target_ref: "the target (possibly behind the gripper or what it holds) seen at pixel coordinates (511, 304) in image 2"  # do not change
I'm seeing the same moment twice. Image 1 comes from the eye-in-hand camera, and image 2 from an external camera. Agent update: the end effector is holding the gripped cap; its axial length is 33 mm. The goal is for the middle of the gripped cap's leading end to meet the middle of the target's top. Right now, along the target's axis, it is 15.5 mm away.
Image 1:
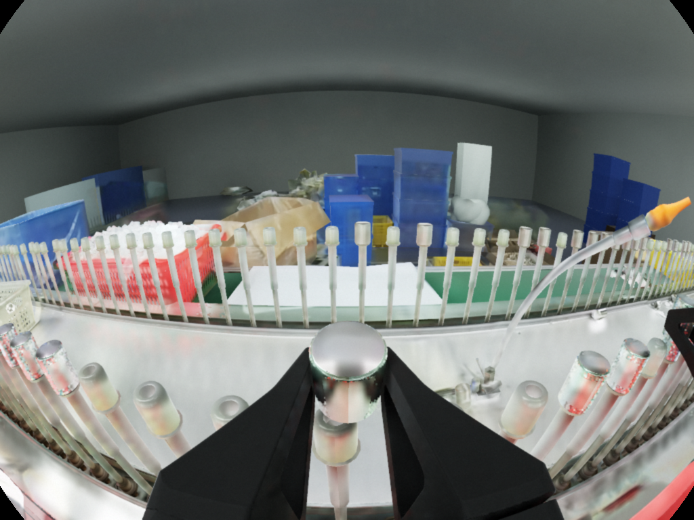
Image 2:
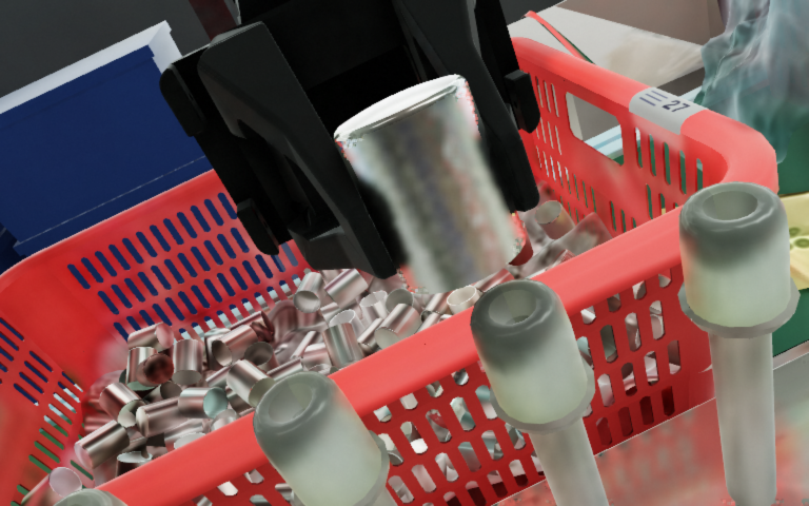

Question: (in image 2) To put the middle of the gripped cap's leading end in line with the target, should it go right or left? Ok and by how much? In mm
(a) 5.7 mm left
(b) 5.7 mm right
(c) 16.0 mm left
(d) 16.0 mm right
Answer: b
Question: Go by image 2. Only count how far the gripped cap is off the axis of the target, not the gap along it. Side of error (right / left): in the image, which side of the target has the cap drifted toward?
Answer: Left
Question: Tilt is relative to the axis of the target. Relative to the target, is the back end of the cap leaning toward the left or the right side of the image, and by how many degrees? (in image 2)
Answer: Toward the left side, 2 degrees
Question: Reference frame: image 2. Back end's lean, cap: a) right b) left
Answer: b
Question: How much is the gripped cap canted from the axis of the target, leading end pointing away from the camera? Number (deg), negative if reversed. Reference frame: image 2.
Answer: -12
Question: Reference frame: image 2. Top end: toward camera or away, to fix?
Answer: toward
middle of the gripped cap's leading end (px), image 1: [347, 395]
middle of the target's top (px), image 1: [334, 416]
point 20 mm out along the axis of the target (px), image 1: [333, 386]
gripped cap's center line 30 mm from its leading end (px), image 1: [348, 351]
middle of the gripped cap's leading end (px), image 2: [462, 257]
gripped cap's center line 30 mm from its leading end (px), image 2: [400, 114]
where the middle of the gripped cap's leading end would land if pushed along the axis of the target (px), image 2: [485, 314]
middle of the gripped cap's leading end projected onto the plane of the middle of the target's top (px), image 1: [347, 417]
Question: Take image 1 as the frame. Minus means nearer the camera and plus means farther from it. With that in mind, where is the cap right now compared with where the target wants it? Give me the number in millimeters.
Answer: -0.7 mm
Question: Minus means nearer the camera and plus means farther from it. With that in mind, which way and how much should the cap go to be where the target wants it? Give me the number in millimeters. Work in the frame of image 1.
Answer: +0.7 mm
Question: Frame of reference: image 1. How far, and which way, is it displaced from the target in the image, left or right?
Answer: 5.7 mm right
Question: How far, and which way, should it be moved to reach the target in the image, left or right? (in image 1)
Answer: 5.7 mm left
